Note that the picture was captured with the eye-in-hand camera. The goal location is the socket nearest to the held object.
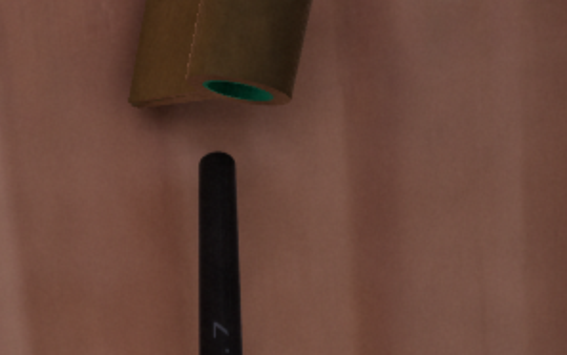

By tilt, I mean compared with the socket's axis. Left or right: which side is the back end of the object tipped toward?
Right
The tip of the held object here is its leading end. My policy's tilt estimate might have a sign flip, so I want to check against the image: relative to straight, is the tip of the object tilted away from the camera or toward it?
The tip is tilted away from the camera.
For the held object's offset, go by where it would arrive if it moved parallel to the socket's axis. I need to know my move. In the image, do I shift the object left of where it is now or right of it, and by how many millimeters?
Right of it, 2 mm
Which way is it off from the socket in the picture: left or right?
Left
